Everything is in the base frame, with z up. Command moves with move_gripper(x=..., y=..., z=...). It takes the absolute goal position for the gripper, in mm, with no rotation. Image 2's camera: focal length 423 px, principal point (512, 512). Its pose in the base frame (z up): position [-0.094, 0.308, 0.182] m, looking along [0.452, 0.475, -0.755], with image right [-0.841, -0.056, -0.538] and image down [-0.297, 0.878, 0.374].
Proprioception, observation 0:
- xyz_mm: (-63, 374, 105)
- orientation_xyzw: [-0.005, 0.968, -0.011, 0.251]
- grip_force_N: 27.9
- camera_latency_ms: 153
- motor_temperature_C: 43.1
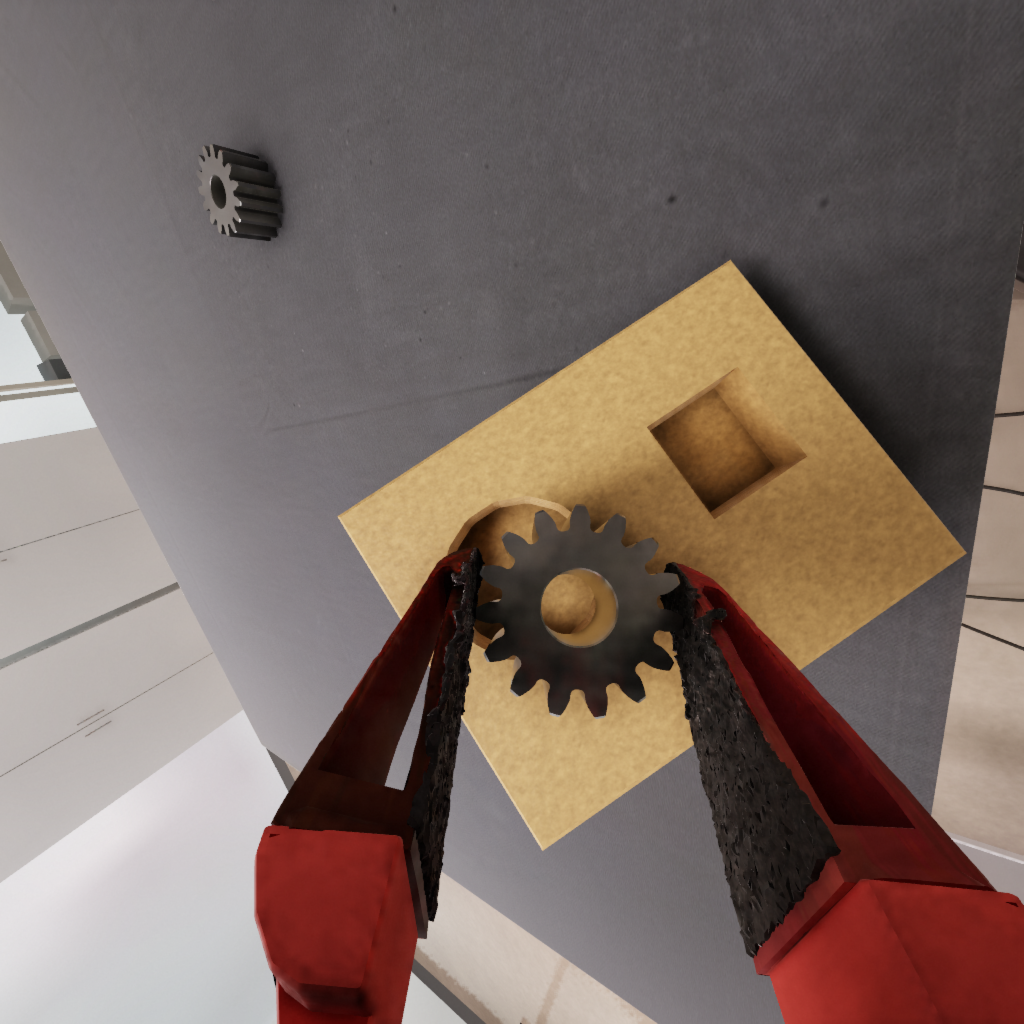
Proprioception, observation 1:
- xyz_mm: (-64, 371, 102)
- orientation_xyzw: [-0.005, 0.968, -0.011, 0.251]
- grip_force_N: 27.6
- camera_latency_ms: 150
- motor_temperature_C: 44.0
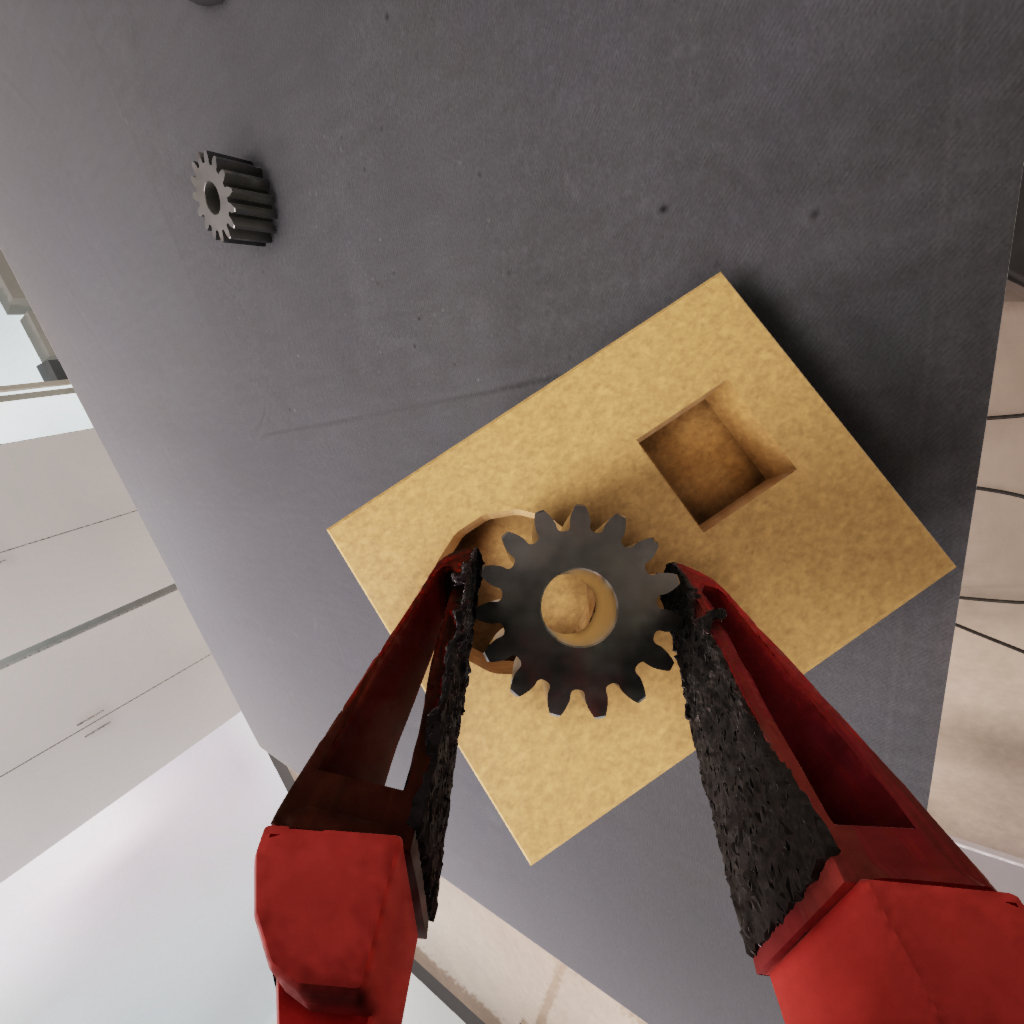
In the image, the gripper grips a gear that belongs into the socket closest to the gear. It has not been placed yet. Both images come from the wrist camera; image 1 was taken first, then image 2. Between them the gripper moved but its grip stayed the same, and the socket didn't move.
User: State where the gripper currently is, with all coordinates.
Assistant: (-64, 371, 102)

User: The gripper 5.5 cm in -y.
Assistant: move_gripper(x=-64, y=316, z=102)

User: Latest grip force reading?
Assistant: 27.6 N

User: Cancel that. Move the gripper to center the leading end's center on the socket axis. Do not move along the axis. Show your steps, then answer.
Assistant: Now at (-64, 371, 102)
Move by (13, -1, 6)
x: -64 + 13 = -51
y: 371 - 1 = 370
z: 102 + 6 = 108
Final answer: move_gripper(x=-51, y=370, z=108)
